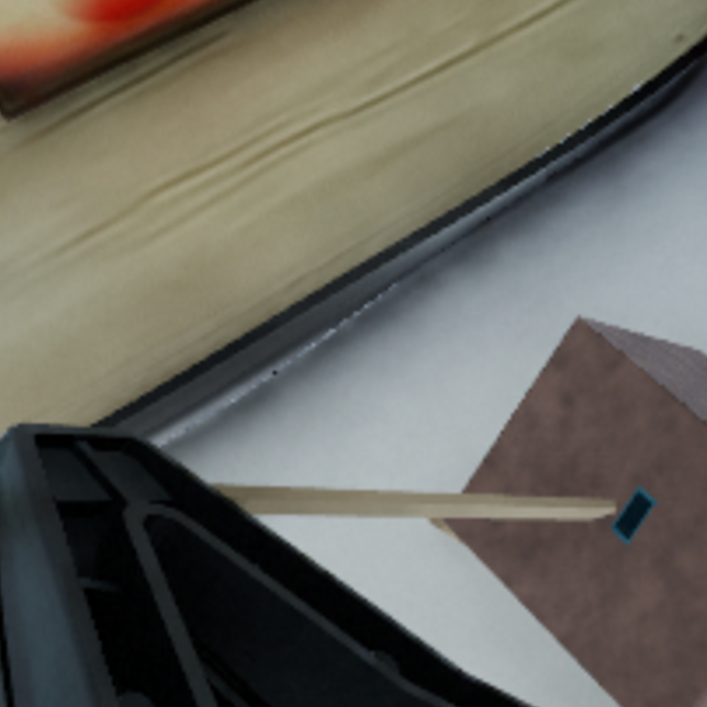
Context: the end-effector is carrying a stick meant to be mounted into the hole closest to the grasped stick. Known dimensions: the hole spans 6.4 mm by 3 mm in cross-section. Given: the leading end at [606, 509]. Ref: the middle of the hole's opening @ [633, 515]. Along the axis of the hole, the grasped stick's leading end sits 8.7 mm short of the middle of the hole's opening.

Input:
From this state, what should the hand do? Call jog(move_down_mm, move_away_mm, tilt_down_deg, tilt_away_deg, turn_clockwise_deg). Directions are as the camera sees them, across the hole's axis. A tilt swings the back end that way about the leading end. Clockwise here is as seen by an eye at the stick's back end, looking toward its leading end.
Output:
jog(0.5, 0.4, -1, 0, -34)

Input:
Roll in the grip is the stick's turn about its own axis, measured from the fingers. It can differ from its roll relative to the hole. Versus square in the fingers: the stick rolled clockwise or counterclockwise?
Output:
Clockwise

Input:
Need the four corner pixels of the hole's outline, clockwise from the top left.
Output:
[638, 490], [652, 503], [628, 539], [613, 526]

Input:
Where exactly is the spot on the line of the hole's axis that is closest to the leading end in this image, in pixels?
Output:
[603, 513]

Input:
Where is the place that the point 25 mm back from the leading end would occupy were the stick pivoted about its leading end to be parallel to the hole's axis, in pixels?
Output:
[507, 504]

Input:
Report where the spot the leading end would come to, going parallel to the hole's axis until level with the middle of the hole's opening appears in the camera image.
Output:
[635, 511]
